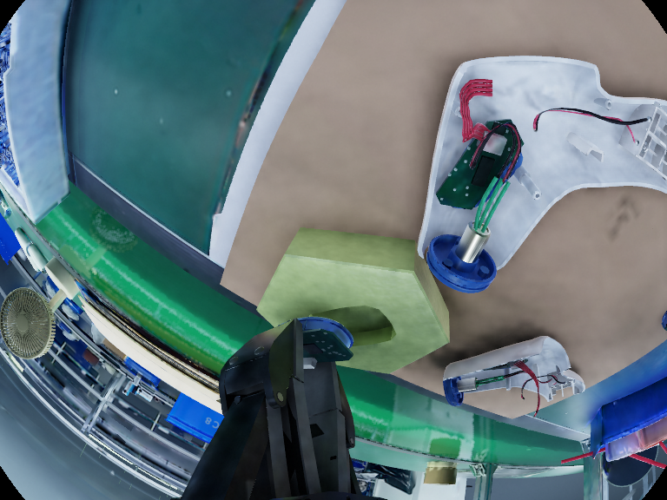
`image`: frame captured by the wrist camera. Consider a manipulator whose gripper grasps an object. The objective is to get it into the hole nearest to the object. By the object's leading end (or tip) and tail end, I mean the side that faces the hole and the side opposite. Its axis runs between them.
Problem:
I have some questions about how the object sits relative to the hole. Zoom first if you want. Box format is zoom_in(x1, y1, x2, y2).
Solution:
zoom_in(230, 250, 480, 500)
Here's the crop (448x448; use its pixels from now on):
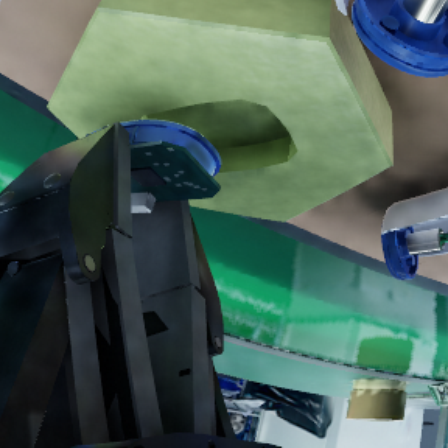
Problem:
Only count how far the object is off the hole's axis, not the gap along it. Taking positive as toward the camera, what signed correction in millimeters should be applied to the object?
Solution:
+7.4 mm
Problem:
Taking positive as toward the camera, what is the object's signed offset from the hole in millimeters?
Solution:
-7.4 mm
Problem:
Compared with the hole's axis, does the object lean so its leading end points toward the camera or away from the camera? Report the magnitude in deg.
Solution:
away, 1 degree
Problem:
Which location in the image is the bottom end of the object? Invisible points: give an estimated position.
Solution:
(149, 149)
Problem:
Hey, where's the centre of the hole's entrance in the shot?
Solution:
(210, 141)
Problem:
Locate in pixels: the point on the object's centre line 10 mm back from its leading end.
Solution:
(139, 175)
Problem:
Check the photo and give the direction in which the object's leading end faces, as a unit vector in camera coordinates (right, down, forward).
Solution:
[0.25, -0.61, 0.75]
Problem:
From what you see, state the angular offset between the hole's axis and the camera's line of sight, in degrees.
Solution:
57 degrees
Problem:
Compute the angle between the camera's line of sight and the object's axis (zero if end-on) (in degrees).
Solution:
59 degrees
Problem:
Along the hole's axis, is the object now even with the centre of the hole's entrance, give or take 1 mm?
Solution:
no
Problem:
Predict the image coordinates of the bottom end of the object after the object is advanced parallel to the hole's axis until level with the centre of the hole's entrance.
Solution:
(153, 137)
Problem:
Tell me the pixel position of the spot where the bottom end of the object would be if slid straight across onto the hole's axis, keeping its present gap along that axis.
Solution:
(207, 154)
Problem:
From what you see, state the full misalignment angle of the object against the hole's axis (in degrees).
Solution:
1 degree
